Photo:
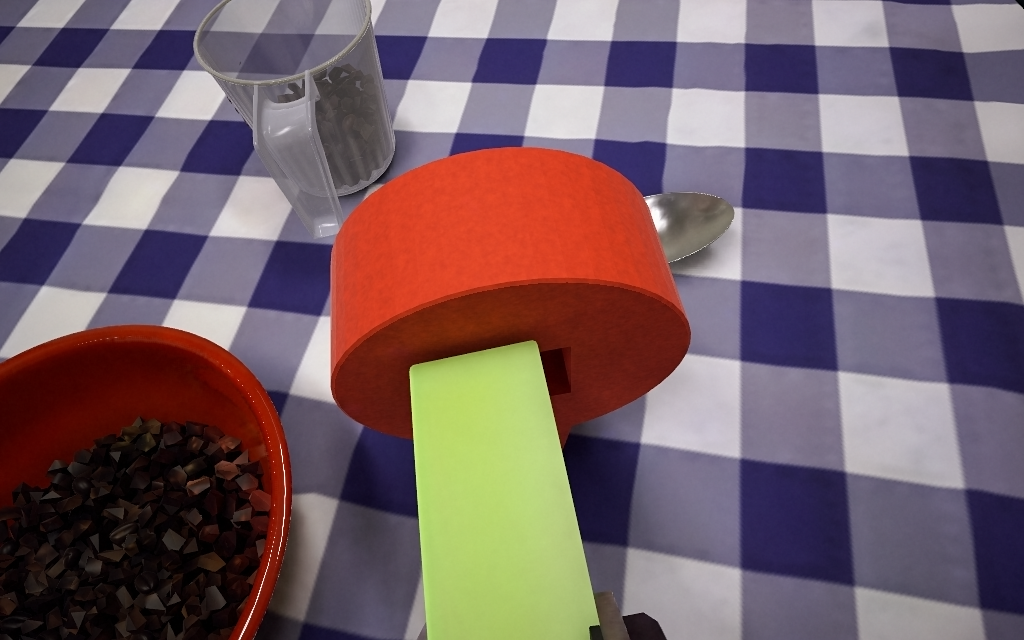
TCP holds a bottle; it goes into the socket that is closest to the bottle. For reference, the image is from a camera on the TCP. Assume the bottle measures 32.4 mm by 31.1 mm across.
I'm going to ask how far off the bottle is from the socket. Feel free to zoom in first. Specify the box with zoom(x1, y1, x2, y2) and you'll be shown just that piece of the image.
zoom(130, 80, 690, 640)
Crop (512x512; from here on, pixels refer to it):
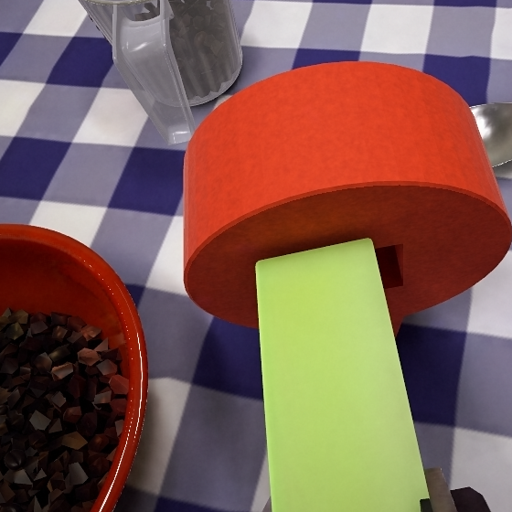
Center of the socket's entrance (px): [352, 275]
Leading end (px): [322, 272]
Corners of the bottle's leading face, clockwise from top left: [257, 256], [369, 233], [377, 285], [281, 305]
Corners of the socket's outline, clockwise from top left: [291, 263], [402, 243], [404, 285], [308, 302]
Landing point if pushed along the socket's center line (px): [320, 262]
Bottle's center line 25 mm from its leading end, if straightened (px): [333, 356]

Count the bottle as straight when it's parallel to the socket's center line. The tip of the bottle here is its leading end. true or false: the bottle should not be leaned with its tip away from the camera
true

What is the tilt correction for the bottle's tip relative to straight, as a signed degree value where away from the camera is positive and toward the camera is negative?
-5°

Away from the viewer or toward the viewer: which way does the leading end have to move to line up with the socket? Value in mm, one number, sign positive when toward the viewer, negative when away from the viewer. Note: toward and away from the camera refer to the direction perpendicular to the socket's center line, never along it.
-12.5

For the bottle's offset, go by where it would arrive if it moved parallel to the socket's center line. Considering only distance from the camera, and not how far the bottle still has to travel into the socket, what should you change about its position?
Move it farther from the camera

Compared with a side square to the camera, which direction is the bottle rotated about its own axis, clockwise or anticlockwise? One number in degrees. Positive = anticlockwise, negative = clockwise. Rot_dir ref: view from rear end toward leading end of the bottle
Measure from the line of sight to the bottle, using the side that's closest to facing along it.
5

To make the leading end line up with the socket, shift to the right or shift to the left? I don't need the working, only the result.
Right

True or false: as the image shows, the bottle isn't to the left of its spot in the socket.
False
